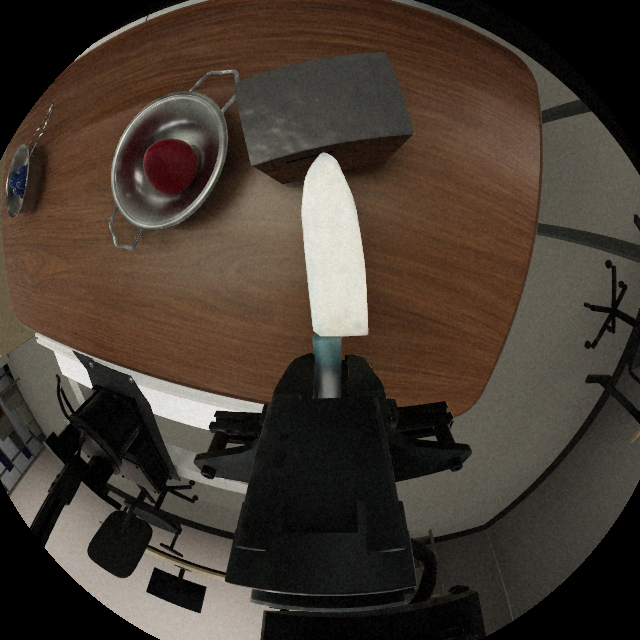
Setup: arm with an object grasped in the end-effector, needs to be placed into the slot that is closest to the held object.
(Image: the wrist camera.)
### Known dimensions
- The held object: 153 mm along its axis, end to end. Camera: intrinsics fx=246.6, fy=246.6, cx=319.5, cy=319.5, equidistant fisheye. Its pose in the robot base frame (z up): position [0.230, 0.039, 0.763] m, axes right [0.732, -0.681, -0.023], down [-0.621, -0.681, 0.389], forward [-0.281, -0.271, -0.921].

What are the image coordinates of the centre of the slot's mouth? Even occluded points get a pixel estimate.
x=309, y=156
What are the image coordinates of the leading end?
x=324, y=152
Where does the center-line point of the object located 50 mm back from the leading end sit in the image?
x=331, y=265
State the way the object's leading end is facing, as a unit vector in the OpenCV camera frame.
[-0.07, -0.92, -0.38]
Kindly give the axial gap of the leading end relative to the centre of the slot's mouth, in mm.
2 mm
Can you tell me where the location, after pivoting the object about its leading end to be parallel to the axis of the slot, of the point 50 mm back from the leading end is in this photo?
x=349, y=263
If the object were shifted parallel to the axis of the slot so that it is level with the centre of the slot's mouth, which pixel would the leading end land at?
x=323, y=148
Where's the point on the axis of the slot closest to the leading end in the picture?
x=310, y=161
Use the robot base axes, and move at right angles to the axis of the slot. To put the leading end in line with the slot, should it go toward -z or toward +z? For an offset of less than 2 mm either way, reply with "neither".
-z
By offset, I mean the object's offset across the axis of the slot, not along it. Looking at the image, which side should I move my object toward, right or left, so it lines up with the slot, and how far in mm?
Left, 7 mm
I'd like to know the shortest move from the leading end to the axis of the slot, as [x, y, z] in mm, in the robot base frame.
[-5.7, 3.3, -9.5]
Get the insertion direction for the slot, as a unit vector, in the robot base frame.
[0.50, 0.87, 0.00]
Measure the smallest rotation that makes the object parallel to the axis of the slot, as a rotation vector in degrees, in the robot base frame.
[0, 0, 9]
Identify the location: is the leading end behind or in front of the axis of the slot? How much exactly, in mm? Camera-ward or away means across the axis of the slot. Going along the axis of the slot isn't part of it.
In front, 9 mm
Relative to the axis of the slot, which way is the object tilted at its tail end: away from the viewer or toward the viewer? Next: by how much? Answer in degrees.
Toward, 1°
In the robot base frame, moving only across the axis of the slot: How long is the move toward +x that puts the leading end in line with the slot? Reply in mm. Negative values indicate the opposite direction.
-6
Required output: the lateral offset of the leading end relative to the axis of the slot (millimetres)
12 mm
